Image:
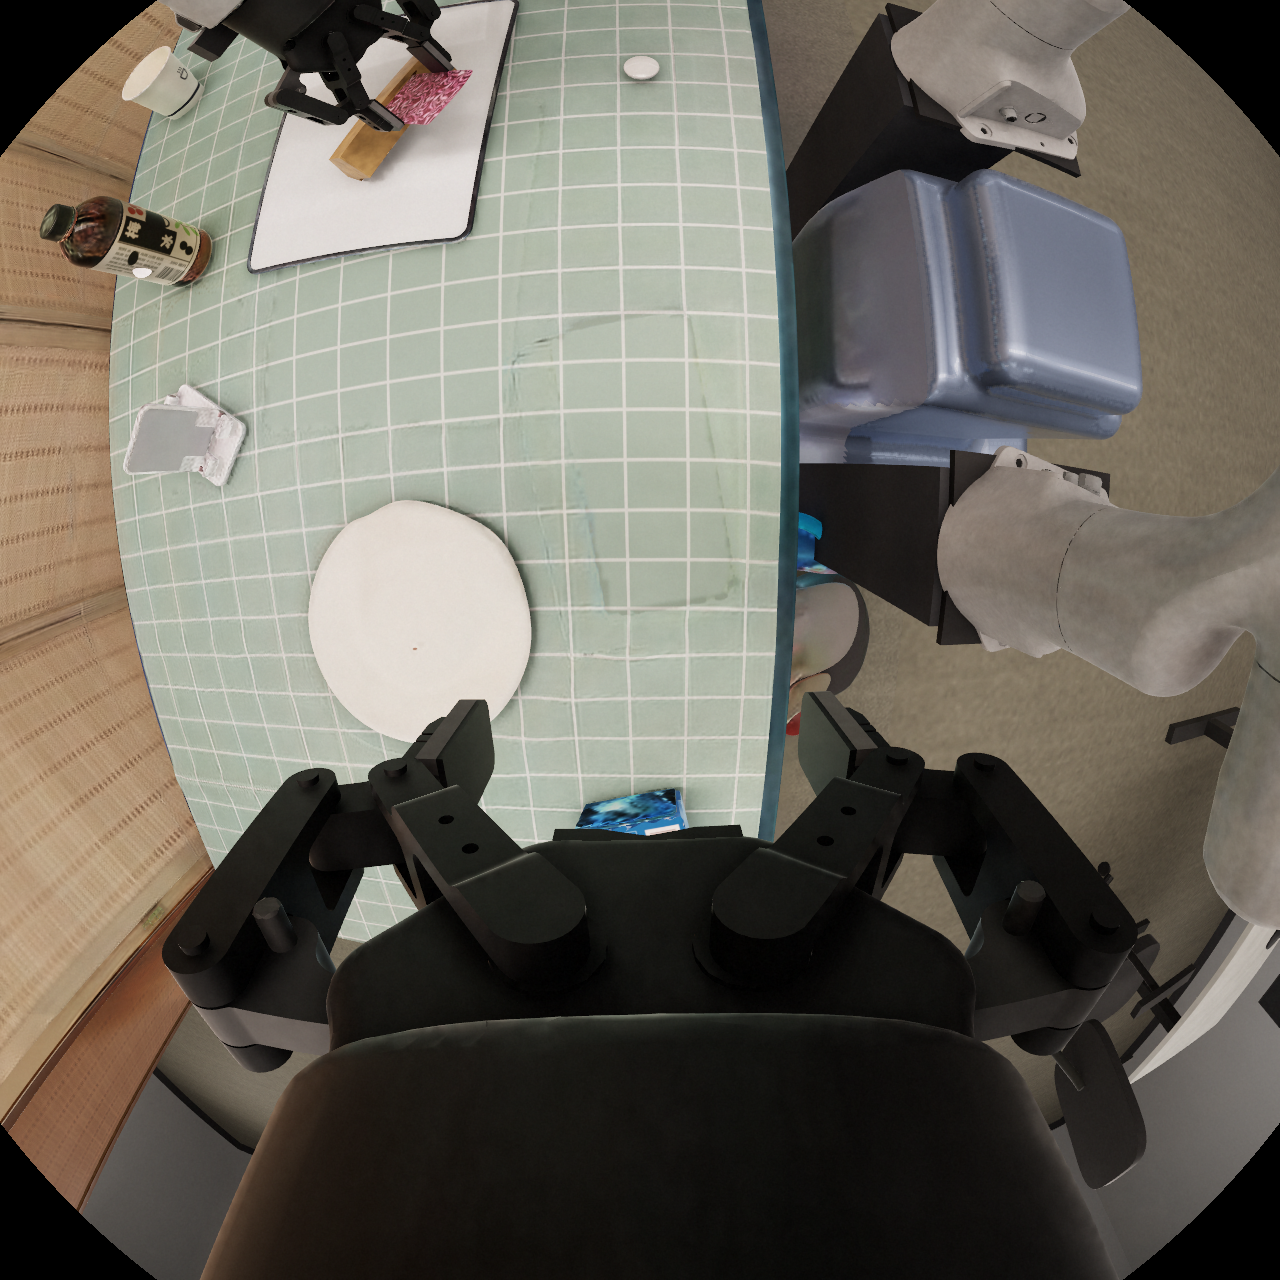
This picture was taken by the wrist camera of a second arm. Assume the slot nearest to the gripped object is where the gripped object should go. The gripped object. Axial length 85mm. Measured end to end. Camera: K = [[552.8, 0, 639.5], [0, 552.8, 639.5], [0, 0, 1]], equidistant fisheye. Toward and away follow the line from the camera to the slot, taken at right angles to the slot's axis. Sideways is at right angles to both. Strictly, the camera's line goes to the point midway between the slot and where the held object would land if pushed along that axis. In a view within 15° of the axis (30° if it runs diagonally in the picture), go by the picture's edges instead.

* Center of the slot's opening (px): [397, 95]
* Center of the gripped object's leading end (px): [392, 98]
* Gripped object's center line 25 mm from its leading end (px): [408, 98]
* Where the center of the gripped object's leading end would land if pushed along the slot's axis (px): [390, 99]
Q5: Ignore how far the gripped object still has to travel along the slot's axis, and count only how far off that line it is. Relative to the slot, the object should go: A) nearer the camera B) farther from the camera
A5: B
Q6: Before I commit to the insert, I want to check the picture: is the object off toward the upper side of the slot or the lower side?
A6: It's off toward the lower side in the picture.
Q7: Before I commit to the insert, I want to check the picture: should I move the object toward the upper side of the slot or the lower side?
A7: Move it toward the upper side in the picture.
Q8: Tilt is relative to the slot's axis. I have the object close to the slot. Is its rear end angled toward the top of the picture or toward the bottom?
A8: Bottom
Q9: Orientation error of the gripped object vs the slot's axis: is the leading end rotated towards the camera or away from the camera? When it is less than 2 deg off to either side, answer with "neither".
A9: neither
